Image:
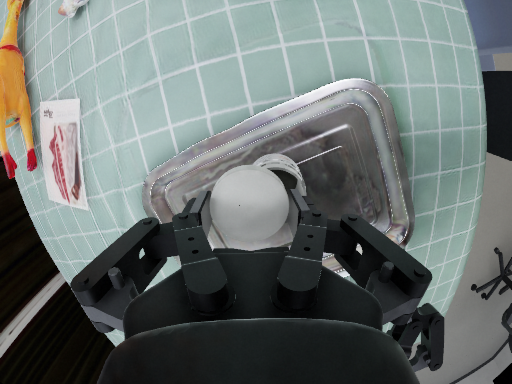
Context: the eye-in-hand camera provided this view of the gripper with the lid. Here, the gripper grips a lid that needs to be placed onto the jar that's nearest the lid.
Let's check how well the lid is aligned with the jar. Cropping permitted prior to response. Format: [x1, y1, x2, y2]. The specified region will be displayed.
[100, 70, 320, 290]
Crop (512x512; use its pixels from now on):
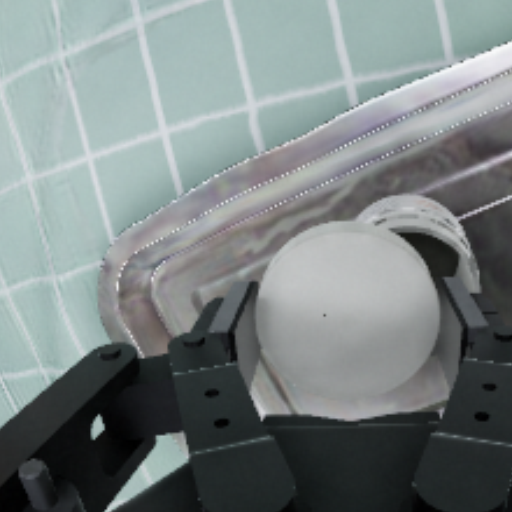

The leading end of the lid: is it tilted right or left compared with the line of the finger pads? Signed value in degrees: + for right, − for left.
0

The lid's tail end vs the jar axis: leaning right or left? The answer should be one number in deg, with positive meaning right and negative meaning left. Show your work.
Leading end at (347, 306)
10 mm back along its center line: (347, 320)
If it were straight, that would be at (344, 320)
The difference has a component of 3.3 px right
At about 3.52 px/mm, that's 3.3 / 3.52 = 0.9 mm
Its tail end leans asin(0.9 / 10) = 5° that way, so its leading end points left
Answer: 5

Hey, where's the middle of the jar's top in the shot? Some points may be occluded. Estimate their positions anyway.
(408, 296)

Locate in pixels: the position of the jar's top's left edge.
(335, 290)

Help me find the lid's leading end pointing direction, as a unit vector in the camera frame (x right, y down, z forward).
[-0.03, -0.36, 0.93]

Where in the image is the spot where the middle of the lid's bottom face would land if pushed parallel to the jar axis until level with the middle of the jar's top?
(349, 295)
